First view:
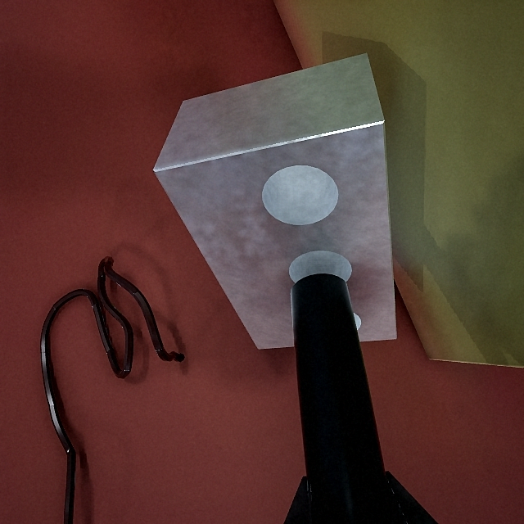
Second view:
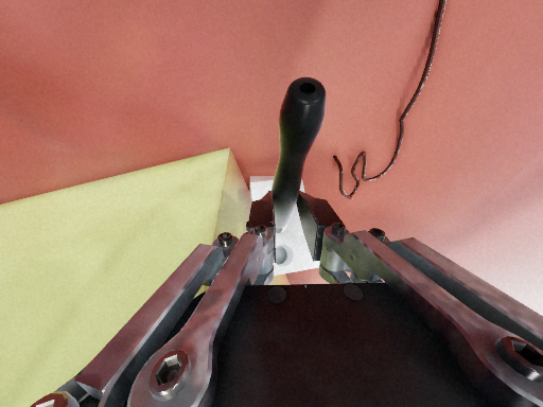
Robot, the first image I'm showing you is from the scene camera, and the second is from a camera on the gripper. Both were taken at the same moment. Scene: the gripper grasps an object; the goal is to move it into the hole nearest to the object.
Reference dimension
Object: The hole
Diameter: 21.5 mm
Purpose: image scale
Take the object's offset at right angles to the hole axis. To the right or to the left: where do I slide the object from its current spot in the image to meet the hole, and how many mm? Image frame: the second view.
To the left, 1 mm

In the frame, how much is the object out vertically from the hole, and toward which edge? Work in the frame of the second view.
3 mm, toward the top edge

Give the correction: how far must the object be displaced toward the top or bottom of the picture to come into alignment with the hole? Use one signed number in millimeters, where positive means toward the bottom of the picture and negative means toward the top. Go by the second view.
+3 mm

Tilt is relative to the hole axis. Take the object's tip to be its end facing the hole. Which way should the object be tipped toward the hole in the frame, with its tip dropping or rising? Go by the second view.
rising

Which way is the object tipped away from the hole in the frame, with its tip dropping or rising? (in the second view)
dropping

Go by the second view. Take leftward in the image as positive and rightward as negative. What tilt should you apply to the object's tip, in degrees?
6°
